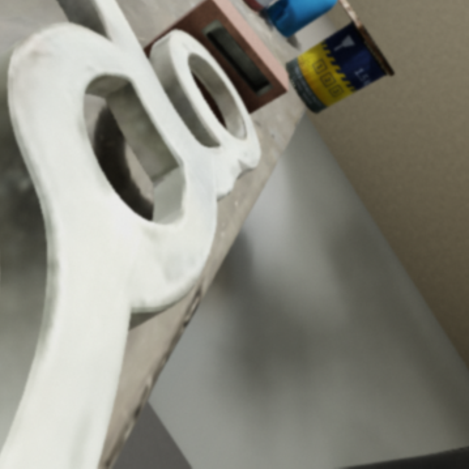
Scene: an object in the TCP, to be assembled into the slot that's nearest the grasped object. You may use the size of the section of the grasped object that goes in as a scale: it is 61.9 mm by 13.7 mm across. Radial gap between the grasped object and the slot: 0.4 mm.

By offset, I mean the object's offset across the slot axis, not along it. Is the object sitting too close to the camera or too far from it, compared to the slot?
Too far
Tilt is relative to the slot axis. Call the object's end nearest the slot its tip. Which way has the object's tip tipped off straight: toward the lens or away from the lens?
Away from the lens, by 20°.
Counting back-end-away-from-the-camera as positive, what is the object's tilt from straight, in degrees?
-20 degrees
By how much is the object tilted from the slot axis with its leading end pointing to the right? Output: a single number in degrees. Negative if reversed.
9
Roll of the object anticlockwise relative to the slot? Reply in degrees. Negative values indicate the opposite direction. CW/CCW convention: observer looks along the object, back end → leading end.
-2
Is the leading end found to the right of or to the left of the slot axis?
Left
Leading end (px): x=223, y=85
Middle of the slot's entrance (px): x=238, y=59
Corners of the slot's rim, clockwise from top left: x=205, y=34, x=219, y=23, x=269, y=83, x=255, y=92
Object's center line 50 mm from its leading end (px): x=205, y=98
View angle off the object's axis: 16°
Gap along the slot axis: 9.0 mm
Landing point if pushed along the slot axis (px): x=225, y=79
